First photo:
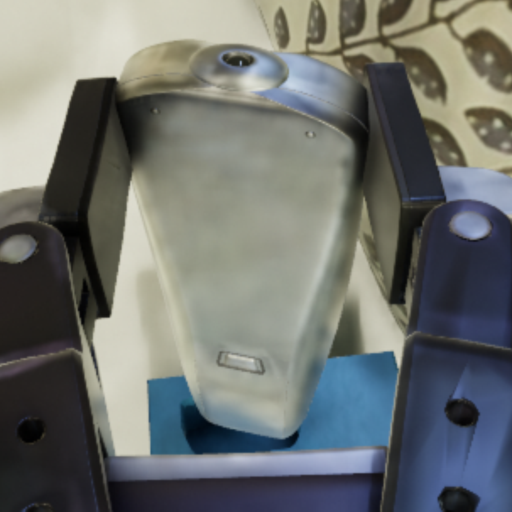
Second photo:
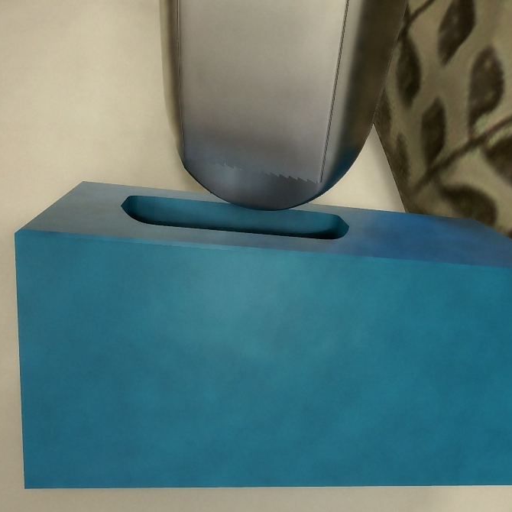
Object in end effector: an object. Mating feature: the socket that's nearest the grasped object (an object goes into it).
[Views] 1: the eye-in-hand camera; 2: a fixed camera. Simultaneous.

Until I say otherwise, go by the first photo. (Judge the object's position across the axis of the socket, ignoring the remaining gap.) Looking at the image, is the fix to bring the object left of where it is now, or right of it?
The fix is to bring it left.
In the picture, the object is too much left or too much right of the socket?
Too much right
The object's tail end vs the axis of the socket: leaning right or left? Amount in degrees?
0 deg
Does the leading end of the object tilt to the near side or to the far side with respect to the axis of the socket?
Far side
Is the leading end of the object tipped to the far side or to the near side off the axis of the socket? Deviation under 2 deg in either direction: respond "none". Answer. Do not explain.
Far side
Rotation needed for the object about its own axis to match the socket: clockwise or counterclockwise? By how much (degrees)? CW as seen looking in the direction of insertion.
20 deg counterclockwise
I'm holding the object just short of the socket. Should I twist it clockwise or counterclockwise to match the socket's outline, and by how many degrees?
Counterclockwise, 20 degrees.
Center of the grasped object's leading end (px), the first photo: [251, 418]
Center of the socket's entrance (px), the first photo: [242, 421]
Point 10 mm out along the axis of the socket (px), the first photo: [241, 408]
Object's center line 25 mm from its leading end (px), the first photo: [250, 391]
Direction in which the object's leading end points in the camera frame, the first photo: [0.04, 0.59, 0.81]
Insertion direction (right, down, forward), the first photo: [0.04, 0.67, 0.74]
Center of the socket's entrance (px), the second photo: [239, 216]
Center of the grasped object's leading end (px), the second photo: [258, 203]
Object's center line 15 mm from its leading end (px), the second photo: [266, 118]
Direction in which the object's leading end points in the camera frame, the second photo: [-0.13, 0.91, 0.40]
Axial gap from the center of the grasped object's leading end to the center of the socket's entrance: 3.0 mm
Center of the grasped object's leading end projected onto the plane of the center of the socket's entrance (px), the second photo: [256, 219]
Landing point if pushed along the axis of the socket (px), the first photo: [251, 422]
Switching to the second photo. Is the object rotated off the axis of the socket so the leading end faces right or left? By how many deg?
0 deg
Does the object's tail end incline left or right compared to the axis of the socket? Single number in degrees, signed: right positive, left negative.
0
